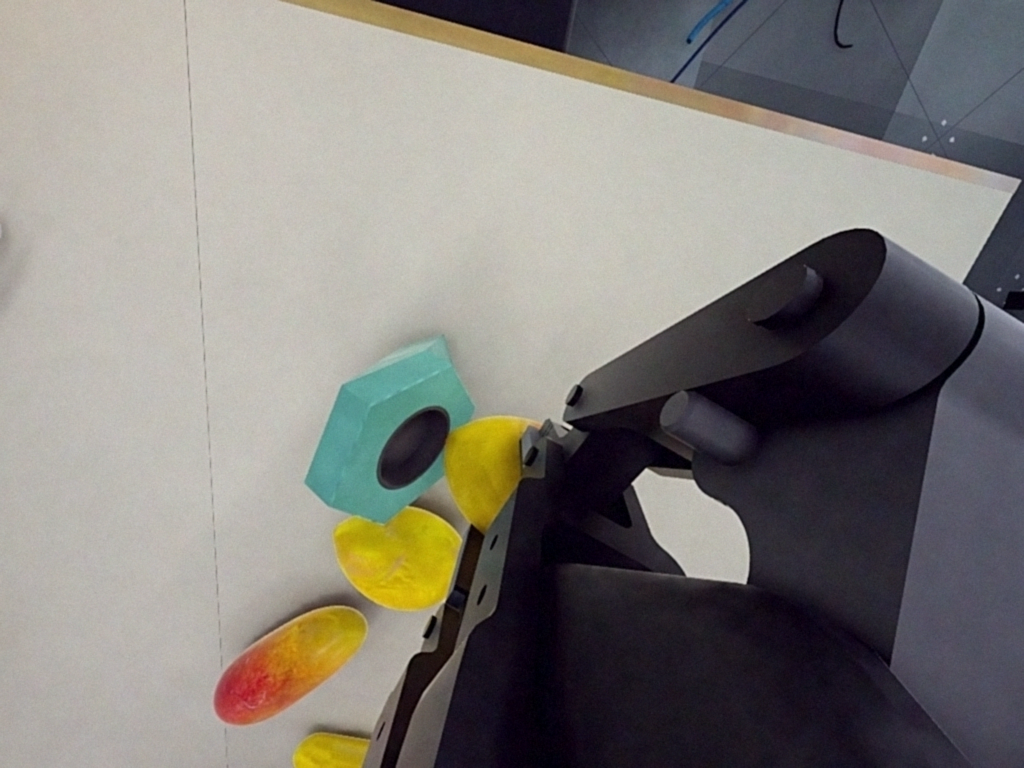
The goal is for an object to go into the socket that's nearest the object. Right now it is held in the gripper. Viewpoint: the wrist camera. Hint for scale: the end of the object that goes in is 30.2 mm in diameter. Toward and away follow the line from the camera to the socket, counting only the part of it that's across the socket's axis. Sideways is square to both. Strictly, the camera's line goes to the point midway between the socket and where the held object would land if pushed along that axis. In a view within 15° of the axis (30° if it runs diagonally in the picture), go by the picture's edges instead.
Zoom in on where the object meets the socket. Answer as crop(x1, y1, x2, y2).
crop(330, 300, 540, 510)
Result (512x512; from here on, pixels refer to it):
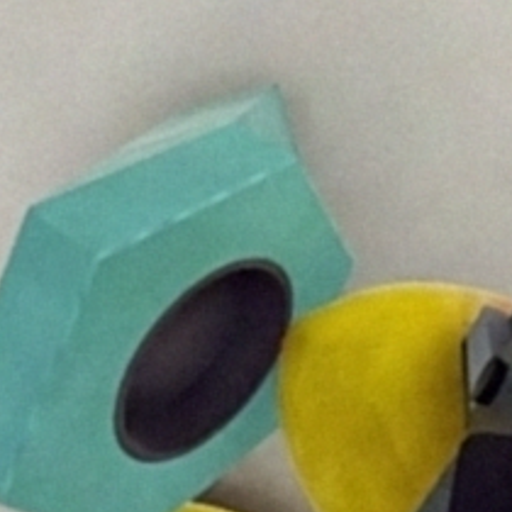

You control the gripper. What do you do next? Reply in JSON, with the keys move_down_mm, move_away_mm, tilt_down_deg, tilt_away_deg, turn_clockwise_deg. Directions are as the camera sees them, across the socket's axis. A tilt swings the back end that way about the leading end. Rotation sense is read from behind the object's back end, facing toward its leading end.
{"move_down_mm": 11.9, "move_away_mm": -7.3, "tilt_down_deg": 0, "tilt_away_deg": -6, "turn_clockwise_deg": 0}
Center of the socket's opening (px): (212,360)
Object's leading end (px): (291,329)
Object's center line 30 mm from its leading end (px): (426,420)
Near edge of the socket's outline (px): (158,328)
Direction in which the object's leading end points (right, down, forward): [-0.82, -0.46, 0.33]
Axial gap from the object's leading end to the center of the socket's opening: 5 mm
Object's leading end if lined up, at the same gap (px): (232,374)
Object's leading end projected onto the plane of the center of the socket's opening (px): (271,316)
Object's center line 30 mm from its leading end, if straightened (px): (423,415)
